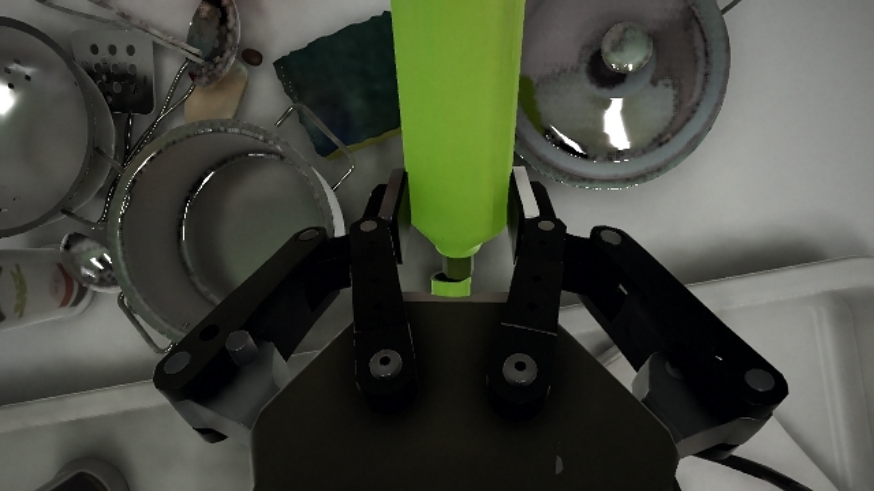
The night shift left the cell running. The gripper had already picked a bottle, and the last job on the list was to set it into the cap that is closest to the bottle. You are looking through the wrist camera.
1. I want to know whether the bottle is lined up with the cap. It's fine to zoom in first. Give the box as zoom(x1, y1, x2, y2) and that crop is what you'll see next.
zoom(360, 160, 520, 320)
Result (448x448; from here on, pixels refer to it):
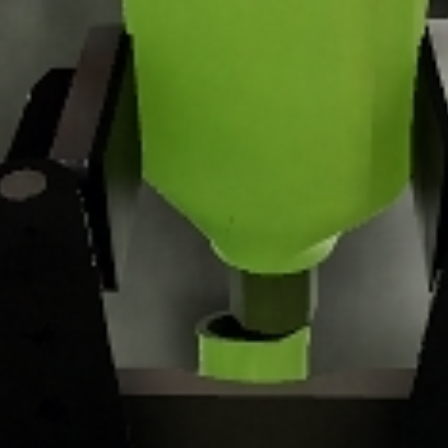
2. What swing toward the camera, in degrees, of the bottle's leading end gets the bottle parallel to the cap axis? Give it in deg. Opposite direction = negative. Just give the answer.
21
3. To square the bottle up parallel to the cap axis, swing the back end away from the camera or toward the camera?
away
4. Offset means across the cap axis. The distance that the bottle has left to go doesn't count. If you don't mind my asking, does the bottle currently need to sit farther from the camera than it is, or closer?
farther
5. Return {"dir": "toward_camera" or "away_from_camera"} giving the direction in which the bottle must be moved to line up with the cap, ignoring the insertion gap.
{"dir": "away_from_camera"}
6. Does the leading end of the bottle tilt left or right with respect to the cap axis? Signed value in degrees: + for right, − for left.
0
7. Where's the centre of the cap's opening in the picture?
(253, 325)
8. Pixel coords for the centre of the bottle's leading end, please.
(273, 307)
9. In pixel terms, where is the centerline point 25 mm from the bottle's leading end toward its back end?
(272, 181)
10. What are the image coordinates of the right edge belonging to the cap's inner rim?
(300, 325)
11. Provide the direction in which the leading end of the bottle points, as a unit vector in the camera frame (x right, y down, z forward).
[0.04, 0.82, 0.57]
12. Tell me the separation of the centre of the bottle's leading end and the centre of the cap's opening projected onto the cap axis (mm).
4.3
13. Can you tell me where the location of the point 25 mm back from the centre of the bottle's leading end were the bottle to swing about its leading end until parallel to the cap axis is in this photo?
(272, 161)
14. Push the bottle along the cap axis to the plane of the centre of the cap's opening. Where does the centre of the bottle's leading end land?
(274, 331)
